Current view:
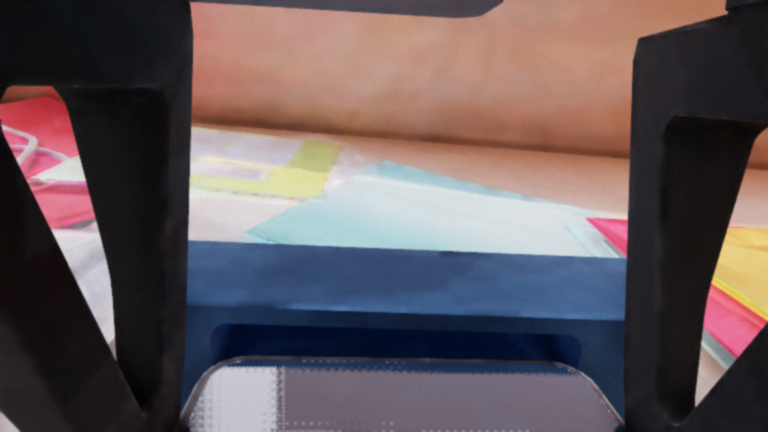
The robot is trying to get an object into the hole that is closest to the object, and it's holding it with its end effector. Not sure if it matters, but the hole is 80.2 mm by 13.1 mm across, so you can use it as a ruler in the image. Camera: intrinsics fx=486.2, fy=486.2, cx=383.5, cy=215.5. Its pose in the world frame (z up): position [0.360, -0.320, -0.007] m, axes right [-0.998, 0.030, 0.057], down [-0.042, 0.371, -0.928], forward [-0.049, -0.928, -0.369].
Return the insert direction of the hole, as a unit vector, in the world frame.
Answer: [0.00, -1.00, 0.00]
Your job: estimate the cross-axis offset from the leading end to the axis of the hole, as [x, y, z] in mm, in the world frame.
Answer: [-0.2, 0.0, 2.1]
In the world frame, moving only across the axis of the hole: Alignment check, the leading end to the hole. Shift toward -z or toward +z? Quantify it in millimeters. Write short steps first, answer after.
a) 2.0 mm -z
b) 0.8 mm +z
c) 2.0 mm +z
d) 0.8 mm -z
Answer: Move to the right ≈ 0.5 mm, along [-0.99, 0.00, 0.14]
Move further from the camera ≈ -2.0 mm, along [-0.14, 0.00, -0.99]
z: 0.5 × 0.14 + -2.0 × -0.99 = 2.0 mm
Answer: c
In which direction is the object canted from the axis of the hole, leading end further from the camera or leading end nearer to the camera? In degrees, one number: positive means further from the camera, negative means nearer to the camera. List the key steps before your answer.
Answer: Leading end at [398, 373]
10 mm back along its center line: [402, 405]
If it were straight, that would be at [401, 408]
The difference has a component of 3.0 px nearer to the camera
At about 4.07 px/mm, that's 3.0 / 4.07 = 0.7 mm
Its tail end leans asin(0.7 / 10) = 4° that way, so its leading end points further from the camera
Answer: +4
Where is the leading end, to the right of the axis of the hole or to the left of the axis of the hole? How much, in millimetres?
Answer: Left, 0.5 mm
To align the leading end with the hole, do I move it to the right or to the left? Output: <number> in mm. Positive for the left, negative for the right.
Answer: -0.5
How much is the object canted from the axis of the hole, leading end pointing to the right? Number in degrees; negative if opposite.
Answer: -2
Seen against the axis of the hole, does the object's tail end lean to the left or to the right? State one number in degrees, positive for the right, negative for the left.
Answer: +2
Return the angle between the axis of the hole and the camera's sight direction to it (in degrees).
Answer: 38°
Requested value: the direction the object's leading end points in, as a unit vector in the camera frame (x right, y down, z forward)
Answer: [-0.05, -0.30, 0.95]
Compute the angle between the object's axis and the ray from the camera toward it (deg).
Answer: 36°
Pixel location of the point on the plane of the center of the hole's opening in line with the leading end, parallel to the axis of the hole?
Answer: [397, 362]
